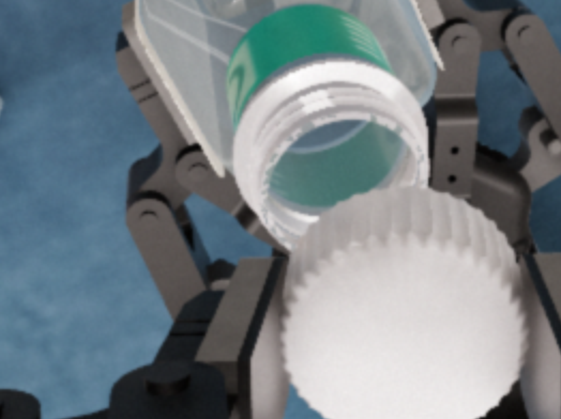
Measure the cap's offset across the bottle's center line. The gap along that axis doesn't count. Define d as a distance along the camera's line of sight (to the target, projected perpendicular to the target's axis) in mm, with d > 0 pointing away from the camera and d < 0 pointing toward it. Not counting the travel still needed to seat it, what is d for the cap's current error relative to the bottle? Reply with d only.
4.6
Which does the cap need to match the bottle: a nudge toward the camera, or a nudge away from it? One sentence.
It needs a nudge toward the camera.
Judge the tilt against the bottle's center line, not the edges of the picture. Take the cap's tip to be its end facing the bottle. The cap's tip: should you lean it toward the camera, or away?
toward
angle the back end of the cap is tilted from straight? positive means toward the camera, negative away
+4°
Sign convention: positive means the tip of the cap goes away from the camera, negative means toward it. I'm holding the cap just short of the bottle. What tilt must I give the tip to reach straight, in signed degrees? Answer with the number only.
-4
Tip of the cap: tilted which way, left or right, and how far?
12° to the right
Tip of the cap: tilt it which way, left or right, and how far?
12° to the left
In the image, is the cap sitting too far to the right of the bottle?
Yes
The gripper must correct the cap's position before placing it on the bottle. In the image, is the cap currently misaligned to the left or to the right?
To the right
